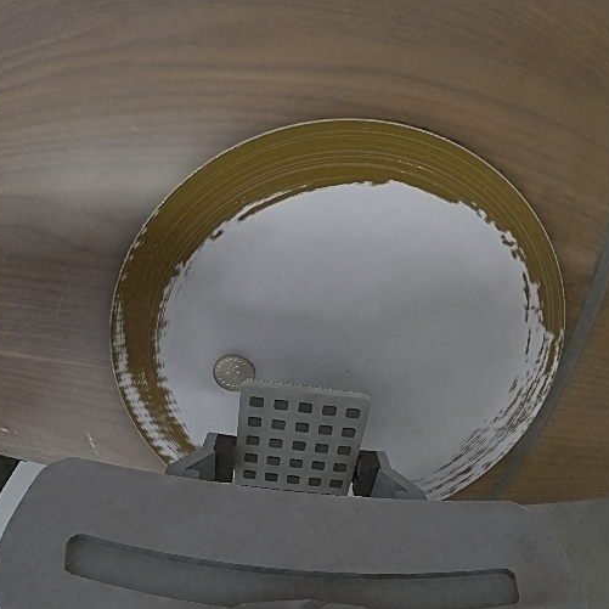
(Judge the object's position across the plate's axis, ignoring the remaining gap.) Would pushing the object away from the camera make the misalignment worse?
Yes

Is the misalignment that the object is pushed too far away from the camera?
Yes

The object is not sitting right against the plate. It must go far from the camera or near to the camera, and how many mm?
Near to the camera, by 19 mm.

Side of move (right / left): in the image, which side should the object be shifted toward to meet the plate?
Right

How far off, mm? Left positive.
32 mm

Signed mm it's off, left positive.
32 mm

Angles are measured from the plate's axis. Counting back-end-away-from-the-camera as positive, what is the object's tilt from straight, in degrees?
-10 degrees
